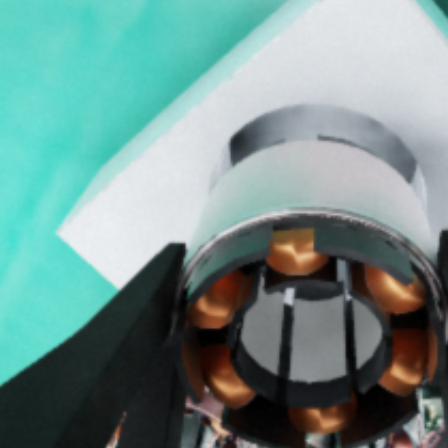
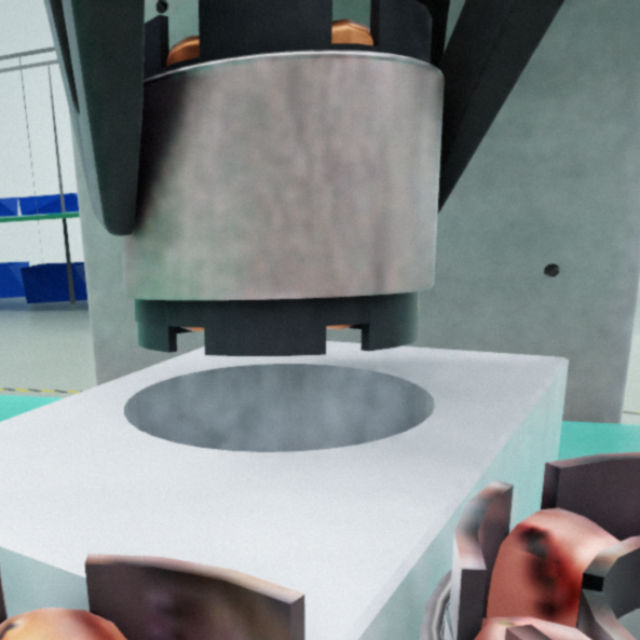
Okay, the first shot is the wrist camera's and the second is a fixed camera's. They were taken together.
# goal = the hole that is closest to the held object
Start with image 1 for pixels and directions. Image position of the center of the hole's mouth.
(316, 205)

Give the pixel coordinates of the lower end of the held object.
(313, 230)

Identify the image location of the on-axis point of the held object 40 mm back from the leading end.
(309, 358)

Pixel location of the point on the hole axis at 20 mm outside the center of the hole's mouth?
(309, 260)

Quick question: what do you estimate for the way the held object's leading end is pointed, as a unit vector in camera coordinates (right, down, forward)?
[0.01, -0.34, 0.94]

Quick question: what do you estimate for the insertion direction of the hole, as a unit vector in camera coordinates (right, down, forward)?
[0.06, -0.42, 0.91]

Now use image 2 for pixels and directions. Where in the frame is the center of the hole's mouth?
(272, 399)

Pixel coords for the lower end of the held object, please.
(272, 338)

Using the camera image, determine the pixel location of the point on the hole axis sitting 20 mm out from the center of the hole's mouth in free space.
(270, 268)

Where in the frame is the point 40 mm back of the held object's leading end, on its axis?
(273, 50)

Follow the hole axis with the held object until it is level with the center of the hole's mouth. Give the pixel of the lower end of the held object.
(273, 399)

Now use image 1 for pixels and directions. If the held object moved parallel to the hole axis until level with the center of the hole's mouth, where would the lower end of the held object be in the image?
(316, 205)

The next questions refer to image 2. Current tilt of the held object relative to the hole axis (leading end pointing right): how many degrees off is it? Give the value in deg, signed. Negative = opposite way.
-1

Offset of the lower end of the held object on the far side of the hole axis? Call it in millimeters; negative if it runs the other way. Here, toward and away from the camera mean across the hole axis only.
-0.2

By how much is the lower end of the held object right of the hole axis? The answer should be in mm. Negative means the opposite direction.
+0.1

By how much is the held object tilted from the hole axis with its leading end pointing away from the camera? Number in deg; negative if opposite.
-5

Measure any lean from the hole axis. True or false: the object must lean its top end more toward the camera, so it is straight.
True

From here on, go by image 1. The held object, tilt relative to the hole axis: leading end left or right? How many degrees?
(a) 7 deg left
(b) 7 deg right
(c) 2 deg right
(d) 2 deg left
d

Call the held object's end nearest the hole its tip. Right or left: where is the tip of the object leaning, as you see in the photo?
left
